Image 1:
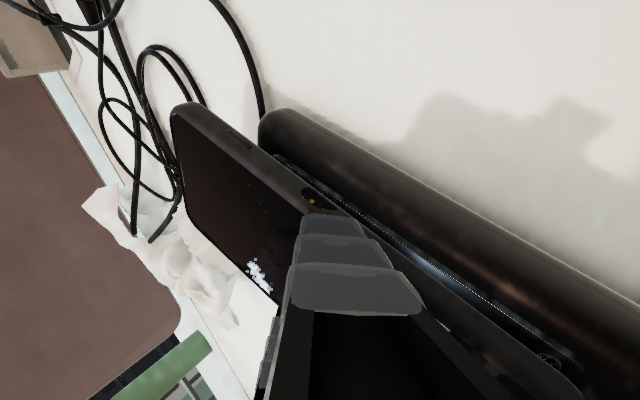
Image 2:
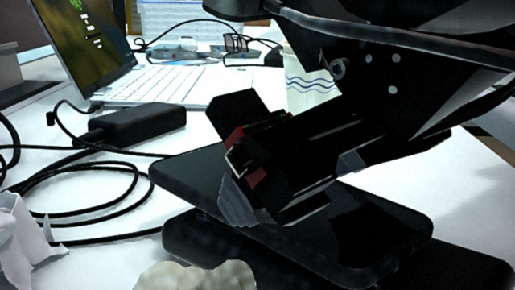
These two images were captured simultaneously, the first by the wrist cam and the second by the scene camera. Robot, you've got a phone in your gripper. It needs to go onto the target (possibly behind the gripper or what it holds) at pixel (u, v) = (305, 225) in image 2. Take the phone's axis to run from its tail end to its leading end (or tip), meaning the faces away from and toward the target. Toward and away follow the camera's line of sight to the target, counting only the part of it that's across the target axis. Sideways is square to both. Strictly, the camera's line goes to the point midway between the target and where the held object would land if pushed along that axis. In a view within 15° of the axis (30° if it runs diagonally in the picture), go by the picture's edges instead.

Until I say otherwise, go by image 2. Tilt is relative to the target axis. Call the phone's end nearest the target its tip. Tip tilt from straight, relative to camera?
3° away from the camera.
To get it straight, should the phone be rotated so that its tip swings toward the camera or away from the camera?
Toward the camera
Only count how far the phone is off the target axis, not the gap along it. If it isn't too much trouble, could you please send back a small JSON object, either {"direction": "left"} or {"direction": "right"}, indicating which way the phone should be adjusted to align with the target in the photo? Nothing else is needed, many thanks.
{"direction": "right"}
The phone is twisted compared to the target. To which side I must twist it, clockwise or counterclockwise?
Counterclockwise
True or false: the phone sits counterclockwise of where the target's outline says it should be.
False.
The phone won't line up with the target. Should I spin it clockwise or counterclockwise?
Spin it 6° counterclockwise.
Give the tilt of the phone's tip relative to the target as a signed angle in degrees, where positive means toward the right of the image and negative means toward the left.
-2°
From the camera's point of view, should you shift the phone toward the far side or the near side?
The near side
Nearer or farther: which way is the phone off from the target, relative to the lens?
Farther
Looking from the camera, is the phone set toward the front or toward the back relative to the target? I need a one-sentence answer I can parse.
It is set toward the back.
